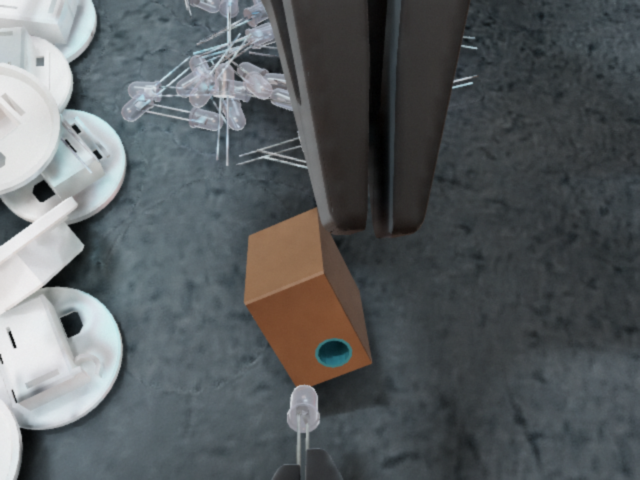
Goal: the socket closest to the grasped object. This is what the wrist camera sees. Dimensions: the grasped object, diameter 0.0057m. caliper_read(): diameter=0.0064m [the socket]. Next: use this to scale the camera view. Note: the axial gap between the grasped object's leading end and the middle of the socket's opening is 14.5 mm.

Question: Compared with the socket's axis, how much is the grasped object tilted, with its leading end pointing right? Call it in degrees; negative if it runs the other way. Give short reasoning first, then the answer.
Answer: Leading end at (304, 390)
20 mm back along its center line: (301, 464)
If it were straight, that would be at (308, 477)
The difference has a component of 6.4 px left
At about 6.37 px/mm, that's 6.4 / 6.37 = 1.0 mm
Its rear end leans asin(1.0 / 20) = 3° that way, so its leading end points right
Final answer: +3
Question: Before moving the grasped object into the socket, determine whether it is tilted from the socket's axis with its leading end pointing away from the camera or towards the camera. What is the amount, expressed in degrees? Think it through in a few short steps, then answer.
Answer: Leading end at (304, 390)
20 mm back along its center line: (301, 464)
If it were straight, that would be at (308, 477)
The difference has a component of 12.5 px towards the camera
At about 4.46 px/mm, that's 12.5 / 4.46 = 2.8 mm
Its rear end leans asin(2.8 / 20) = 8° that way, so its leading end points away from the camera
Final answer: away, 8 degrees
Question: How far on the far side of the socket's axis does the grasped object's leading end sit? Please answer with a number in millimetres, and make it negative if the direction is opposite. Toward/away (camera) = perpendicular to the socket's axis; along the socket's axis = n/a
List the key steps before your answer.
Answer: Leading end at (304, 390), socket at (333, 353)
Gap along the axis ≈ 14.5 mm
Pushed straight in, it lands at (302, 341)
Its miss has a component of 14.3 px towards the camera
Scale that way ≈ 3.9 px/mm
Offset = 14.3 / 3.9 = 3.7 mm
Final answer: -3.7
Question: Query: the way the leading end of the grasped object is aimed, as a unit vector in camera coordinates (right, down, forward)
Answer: [0.01, -0.38, 0.93]
